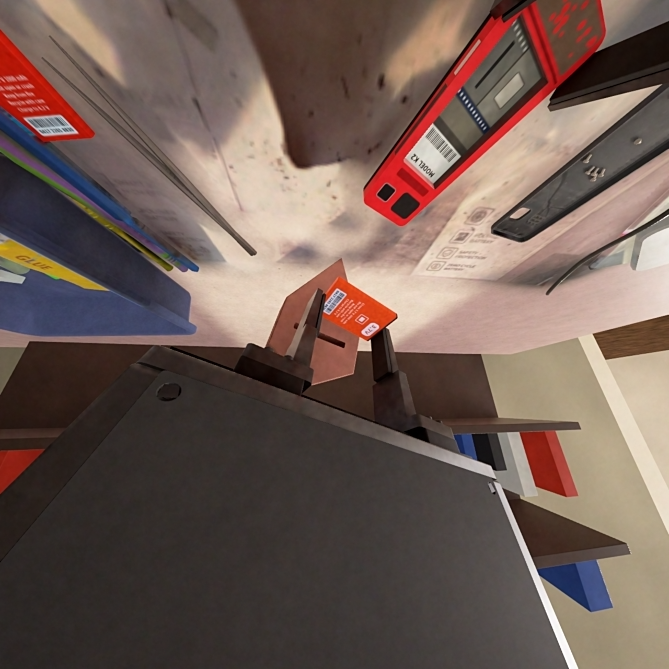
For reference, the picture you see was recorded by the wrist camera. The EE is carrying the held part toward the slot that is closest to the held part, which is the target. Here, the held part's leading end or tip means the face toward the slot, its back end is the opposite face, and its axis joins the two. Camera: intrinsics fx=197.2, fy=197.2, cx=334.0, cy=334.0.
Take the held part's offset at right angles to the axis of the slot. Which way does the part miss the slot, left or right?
right
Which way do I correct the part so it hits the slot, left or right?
left
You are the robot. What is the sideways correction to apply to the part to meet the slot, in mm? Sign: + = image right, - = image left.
-4.6 mm
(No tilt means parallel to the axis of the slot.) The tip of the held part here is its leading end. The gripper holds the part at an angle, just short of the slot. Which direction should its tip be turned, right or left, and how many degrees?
Right, 7 degrees
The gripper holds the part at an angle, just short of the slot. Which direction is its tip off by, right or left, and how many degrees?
Left, 7 degrees
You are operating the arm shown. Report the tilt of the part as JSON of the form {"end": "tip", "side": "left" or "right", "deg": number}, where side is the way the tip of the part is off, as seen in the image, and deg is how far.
{"end": "tip", "side": "left", "deg": 7}
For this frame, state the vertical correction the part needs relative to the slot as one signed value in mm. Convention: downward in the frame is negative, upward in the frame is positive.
+1.6 mm
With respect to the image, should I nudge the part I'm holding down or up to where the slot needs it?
up
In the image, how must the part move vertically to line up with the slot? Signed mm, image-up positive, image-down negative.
+1.6 mm
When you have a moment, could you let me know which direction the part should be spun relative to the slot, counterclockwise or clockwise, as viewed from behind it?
Counterclockwise
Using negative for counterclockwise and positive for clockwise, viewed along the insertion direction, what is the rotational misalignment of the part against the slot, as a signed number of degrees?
+4°
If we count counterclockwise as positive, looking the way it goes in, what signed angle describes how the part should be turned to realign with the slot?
4°
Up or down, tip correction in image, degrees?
Up 15°
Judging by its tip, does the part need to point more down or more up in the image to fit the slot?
up
